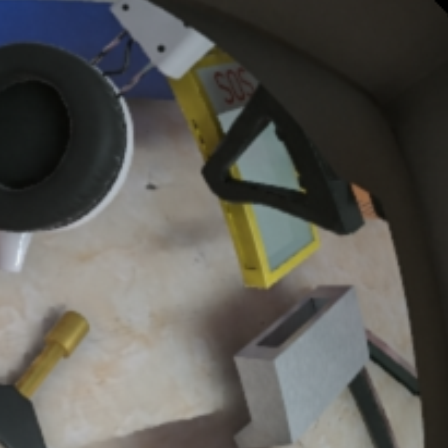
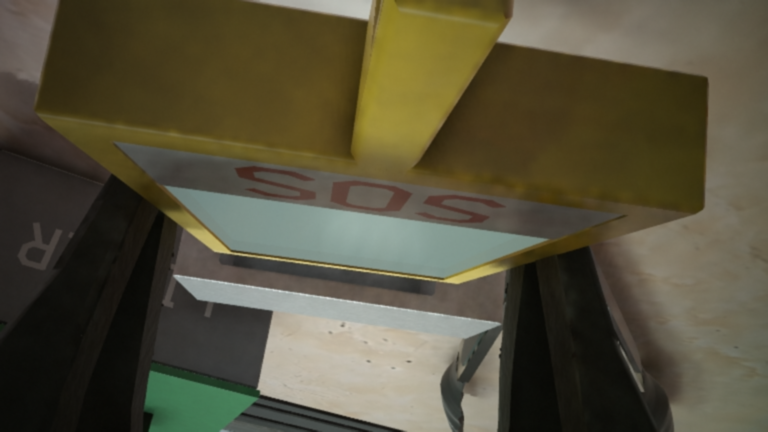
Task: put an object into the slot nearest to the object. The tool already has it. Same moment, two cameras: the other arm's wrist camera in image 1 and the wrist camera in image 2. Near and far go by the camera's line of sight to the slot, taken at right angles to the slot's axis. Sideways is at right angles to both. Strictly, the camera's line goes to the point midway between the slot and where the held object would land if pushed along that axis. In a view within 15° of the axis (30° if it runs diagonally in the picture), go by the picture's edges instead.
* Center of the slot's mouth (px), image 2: (331, 254)
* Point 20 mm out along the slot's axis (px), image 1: (287, 288)
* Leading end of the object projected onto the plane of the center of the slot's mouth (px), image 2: (336, 264)
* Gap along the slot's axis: 33.0 mm

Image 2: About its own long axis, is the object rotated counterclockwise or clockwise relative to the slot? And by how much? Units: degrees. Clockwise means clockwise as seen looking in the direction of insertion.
Counterclockwise, 1°
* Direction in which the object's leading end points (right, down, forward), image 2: [-0.11, 0.16, 0.98]
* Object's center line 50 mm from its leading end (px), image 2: (352, 209)

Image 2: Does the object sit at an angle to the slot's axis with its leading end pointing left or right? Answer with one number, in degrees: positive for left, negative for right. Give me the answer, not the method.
-1

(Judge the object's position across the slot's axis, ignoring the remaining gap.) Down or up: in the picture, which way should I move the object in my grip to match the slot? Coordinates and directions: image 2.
up
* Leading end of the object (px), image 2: (341, 240)
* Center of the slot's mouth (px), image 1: (296, 320)

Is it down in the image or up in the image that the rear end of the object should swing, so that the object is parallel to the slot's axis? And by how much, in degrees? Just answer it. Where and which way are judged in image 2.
Up, 6°

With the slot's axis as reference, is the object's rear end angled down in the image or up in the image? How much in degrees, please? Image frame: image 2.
Down, 6°
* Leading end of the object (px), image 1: (285, 265)
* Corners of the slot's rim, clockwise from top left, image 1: (254, 345), (311, 297), (333, 298), (278, 347)
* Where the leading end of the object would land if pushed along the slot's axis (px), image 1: (301, 319)

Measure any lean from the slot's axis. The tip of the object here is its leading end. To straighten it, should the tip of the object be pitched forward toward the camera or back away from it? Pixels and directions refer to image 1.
The tip should be pitched forward toward the camera.

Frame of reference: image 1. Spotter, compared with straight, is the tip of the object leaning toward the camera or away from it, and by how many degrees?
Away from the camera, 4°
